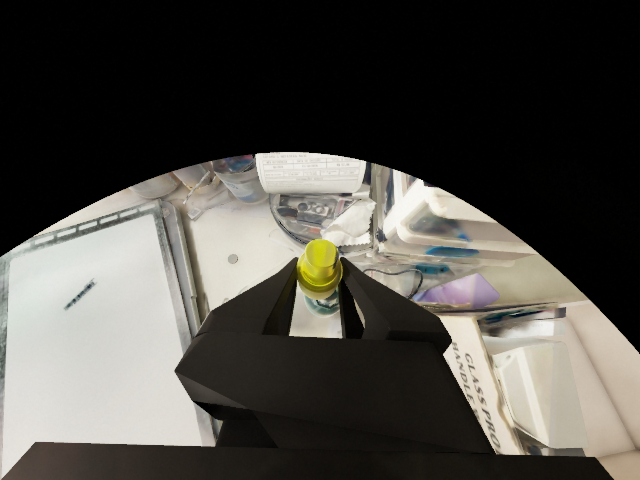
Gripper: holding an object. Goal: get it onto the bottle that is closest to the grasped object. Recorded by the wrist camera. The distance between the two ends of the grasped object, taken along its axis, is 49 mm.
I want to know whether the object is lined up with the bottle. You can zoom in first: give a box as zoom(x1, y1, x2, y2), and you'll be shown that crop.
zoom(260, 220, 360, 320)
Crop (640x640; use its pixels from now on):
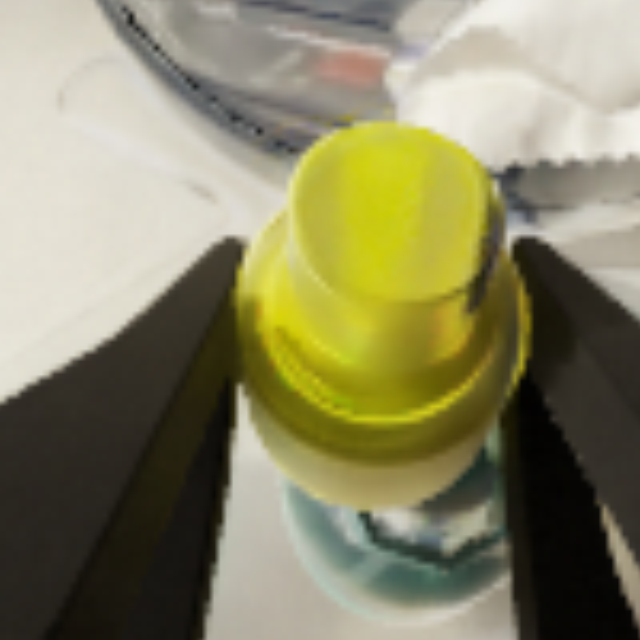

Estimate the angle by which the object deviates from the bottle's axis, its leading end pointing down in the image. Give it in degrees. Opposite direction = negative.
6

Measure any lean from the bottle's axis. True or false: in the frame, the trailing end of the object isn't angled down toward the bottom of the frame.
True

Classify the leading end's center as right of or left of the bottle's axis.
left

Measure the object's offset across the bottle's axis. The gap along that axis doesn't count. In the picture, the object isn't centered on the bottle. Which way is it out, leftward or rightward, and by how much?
Leftward, 8.4 mm

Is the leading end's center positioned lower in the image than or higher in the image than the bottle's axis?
higher

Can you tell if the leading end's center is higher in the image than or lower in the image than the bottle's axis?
higher

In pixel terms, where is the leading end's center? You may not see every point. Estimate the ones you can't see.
[369, 378]

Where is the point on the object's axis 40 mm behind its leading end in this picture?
[390, 252]

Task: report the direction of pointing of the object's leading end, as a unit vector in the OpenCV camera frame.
[-0.05, 0.44, 0.90]

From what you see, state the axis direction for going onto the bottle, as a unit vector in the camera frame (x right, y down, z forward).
[-0.06, 0.35, 0.93]

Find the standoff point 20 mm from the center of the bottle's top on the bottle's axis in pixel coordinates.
[457, 442]

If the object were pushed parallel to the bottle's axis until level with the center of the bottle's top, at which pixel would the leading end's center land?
[366, 390]

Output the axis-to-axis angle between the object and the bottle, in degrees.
6°

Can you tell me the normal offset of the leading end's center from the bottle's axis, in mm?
11.7 mm
